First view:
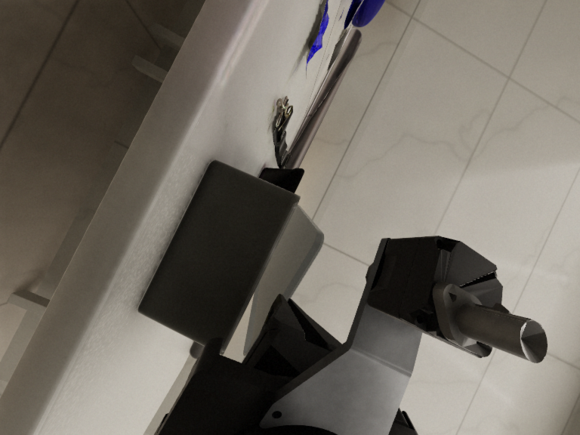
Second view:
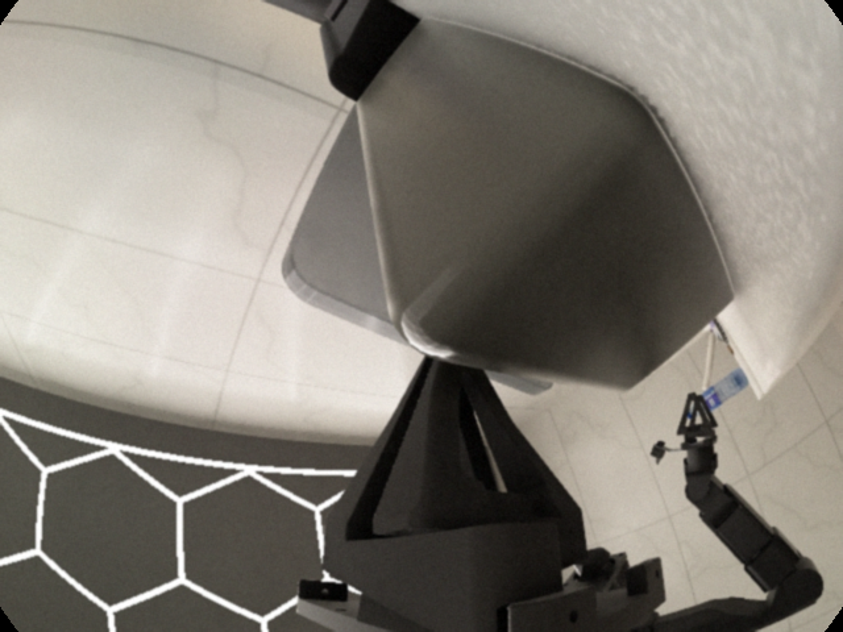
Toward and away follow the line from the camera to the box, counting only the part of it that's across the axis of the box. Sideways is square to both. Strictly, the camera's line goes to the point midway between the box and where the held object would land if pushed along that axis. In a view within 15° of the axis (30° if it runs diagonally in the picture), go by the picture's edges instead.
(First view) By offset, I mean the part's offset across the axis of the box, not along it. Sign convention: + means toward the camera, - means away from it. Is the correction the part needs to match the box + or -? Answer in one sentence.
The correction is +.
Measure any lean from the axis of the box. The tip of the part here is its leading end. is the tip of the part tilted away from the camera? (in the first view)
no
